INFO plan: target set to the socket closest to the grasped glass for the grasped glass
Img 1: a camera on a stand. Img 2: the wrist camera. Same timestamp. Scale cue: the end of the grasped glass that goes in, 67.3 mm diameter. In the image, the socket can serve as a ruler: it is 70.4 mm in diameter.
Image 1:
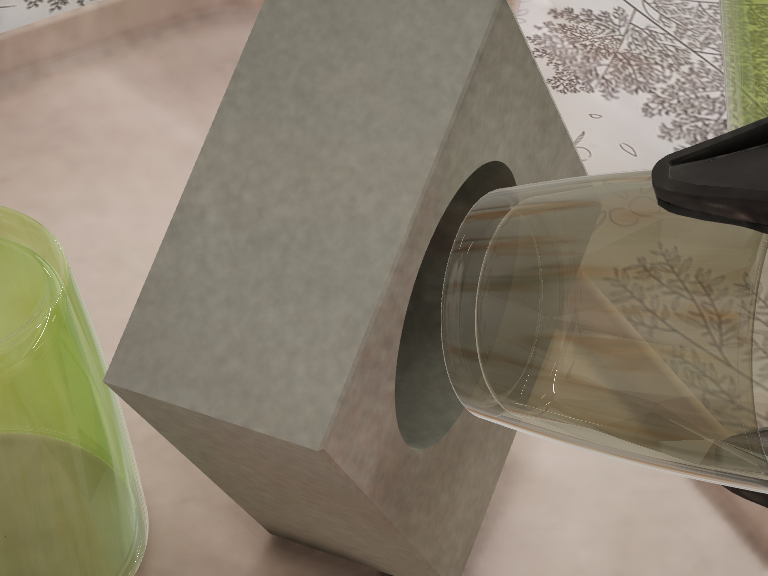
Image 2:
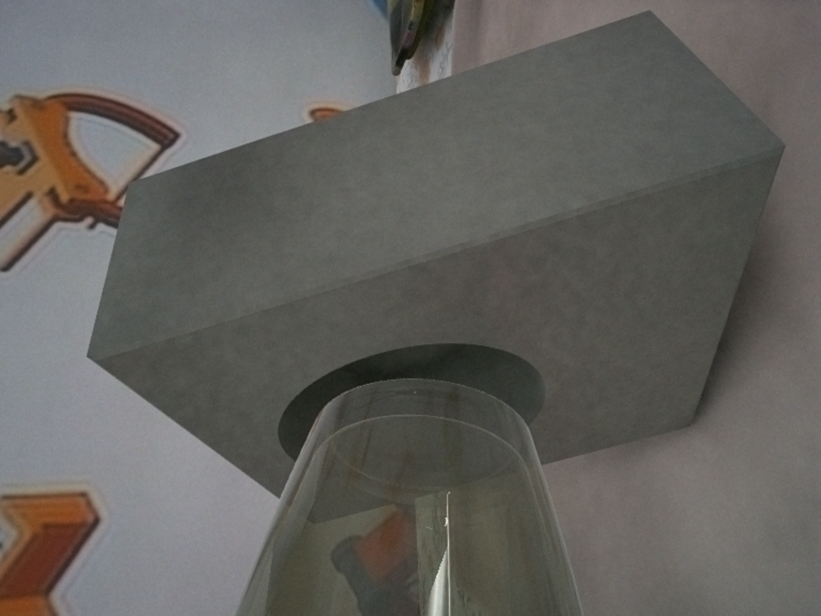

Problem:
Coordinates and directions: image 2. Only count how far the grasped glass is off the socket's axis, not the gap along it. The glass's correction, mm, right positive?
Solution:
-0.9 mm

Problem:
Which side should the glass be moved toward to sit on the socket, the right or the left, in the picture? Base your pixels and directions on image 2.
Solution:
left

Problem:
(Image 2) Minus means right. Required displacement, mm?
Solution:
0.9 mm

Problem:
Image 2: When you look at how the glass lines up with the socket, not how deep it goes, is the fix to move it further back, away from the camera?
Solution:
Yes

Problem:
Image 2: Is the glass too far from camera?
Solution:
No

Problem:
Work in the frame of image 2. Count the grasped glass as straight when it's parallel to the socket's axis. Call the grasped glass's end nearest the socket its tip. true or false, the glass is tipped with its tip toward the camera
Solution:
false

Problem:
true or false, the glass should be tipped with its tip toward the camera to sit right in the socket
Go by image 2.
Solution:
true

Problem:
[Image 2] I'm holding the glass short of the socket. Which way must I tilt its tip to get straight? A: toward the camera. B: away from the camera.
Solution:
A

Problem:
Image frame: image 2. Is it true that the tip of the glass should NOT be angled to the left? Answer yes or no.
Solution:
no

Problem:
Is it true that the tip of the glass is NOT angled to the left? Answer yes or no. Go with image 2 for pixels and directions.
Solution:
yes

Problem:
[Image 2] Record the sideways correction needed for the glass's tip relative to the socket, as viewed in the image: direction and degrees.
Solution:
Left, 13°
